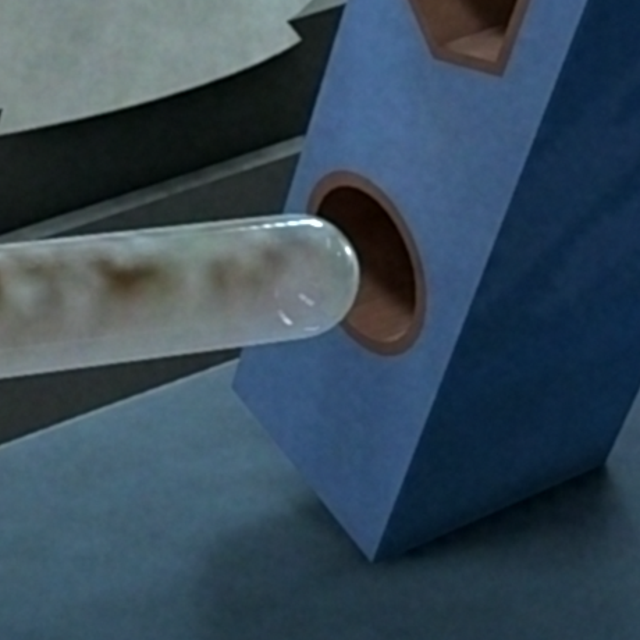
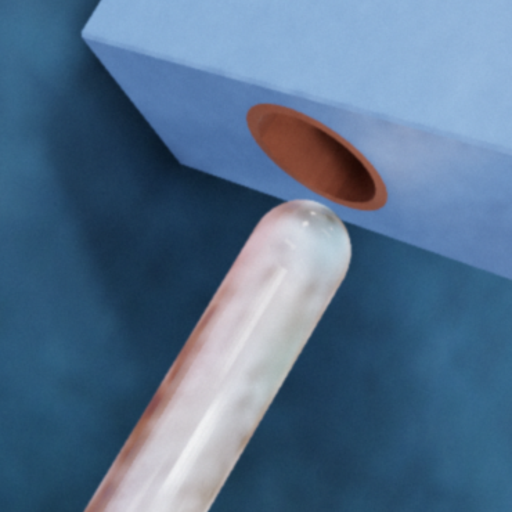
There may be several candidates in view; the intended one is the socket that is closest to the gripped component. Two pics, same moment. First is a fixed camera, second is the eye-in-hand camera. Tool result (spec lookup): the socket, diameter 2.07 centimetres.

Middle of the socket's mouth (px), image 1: [364, 263]
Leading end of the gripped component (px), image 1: [347, 270]
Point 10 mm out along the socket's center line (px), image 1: [301, 287]
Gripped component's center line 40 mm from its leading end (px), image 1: [65, 303]
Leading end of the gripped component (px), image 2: [323, 213]
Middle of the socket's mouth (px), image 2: [316, 159]
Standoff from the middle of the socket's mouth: 6.1 mm
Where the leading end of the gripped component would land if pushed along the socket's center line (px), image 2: [345, 178]
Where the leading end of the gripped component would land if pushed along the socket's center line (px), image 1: [385, 255]

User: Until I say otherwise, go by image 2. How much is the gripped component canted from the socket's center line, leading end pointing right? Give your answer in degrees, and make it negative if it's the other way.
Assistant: -1

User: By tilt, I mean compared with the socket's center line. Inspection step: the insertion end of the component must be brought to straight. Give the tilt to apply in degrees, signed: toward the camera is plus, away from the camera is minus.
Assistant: 11°

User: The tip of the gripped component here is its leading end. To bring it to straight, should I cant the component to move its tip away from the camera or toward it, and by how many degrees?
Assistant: Tip toward the camera, 11°
